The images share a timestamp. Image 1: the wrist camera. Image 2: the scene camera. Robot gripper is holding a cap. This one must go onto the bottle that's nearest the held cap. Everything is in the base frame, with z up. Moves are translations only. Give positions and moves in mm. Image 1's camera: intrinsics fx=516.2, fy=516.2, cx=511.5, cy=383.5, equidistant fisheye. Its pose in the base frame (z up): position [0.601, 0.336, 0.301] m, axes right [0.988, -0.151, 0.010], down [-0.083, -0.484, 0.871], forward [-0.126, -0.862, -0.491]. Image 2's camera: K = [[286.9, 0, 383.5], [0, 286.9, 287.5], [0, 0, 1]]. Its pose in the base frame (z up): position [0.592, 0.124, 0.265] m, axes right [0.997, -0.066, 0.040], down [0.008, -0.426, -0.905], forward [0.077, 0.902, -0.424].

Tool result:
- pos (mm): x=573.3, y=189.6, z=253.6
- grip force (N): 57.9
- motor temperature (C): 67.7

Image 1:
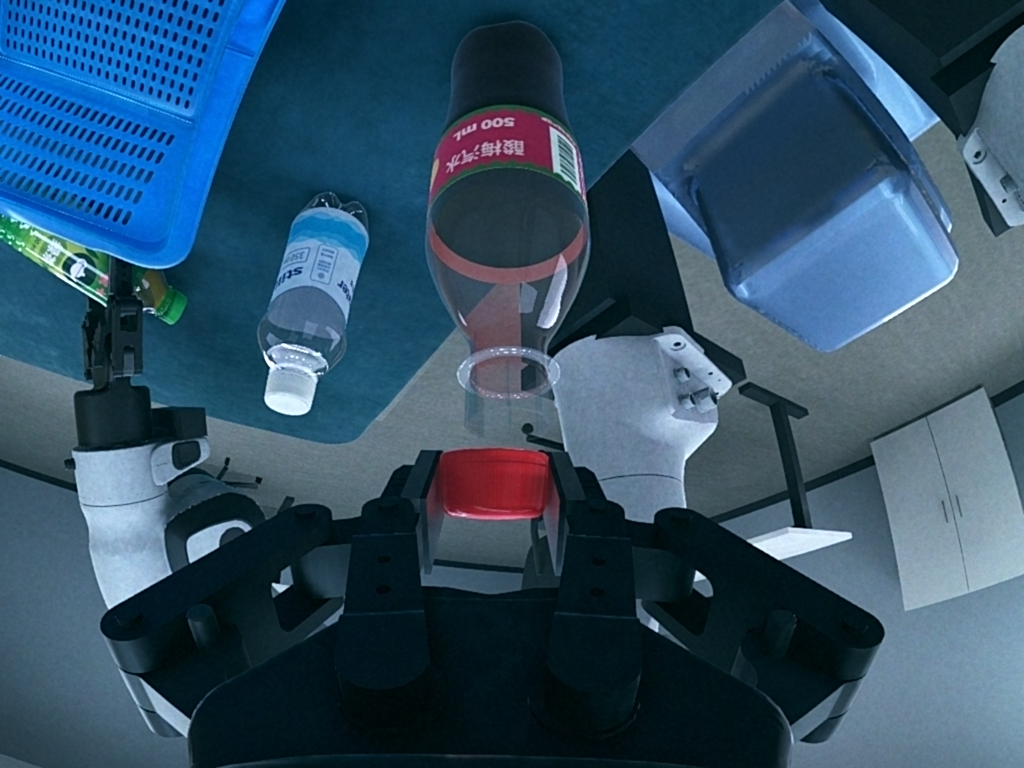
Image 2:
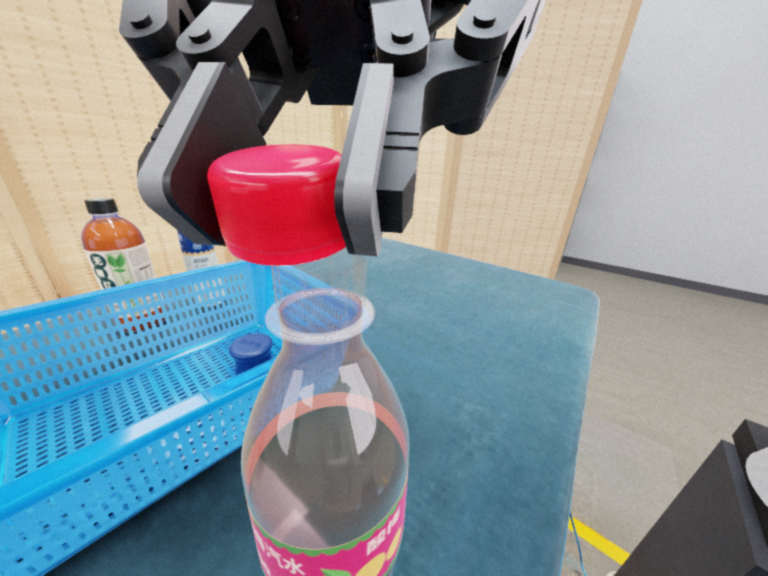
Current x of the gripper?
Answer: 573.3
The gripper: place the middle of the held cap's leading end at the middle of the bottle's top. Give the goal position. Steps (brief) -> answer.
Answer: Now at x=573.3, y=189.6, z=253.6
Move by x=5.0, y=3.2, z=-7.8
x: 573.3 + 5.0 = 578.3
y: 189.6 + 3.2 = 192.8
z: 253.6 - 7.8 = 245.8
Answer: x=578.3, y=192.8, z=245.8
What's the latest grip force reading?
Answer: 57.9 N
